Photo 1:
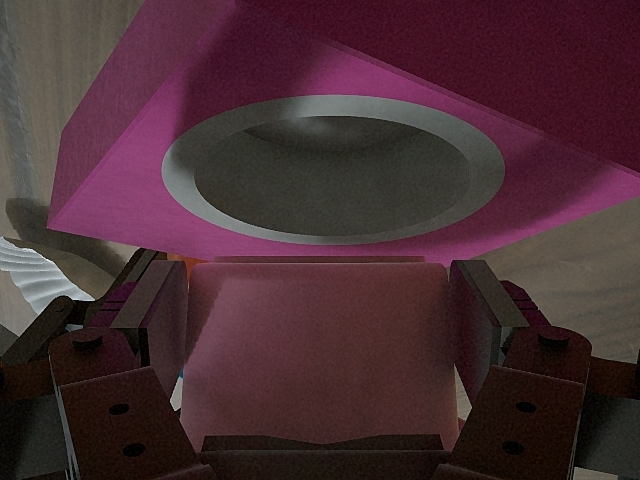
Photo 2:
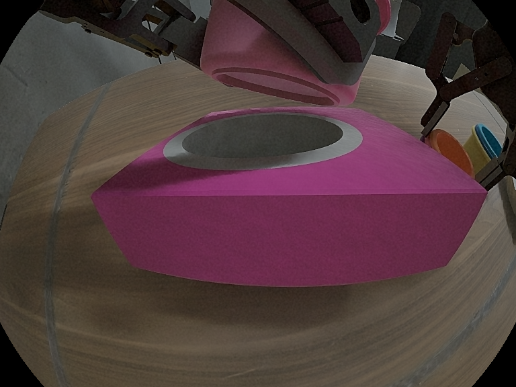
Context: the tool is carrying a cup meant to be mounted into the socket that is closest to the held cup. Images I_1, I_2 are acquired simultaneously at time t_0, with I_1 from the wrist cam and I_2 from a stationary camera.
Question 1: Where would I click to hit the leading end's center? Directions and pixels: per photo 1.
[319, 256]

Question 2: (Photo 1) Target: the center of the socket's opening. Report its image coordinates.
[332, 187]

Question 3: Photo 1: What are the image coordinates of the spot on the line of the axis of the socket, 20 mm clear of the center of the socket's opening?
[332, 269]

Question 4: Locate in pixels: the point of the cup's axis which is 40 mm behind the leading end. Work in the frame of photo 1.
[319, 431]

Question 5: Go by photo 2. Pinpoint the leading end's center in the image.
[275, 89]

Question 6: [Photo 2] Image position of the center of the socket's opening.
[261, 128]

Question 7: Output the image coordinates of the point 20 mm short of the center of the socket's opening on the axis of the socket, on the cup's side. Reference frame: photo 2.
[257, 77]

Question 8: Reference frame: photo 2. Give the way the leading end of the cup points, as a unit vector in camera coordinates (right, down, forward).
[-0.21, 0.90, 0.38]

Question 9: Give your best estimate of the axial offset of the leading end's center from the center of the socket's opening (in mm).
15 mm

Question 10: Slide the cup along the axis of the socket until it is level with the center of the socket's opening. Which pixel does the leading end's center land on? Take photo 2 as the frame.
[277, 127]

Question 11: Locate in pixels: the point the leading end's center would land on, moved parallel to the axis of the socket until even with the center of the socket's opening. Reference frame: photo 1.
[319, 196]

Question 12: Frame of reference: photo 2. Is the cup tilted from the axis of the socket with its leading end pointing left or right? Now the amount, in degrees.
Left, 16°

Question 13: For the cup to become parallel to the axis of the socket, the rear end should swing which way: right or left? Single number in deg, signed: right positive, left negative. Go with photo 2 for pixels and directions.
-16

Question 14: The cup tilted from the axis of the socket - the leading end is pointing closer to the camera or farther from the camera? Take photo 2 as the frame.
Closer

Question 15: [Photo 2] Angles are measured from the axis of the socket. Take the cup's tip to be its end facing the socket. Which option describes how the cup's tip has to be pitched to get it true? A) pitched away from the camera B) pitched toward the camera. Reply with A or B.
A
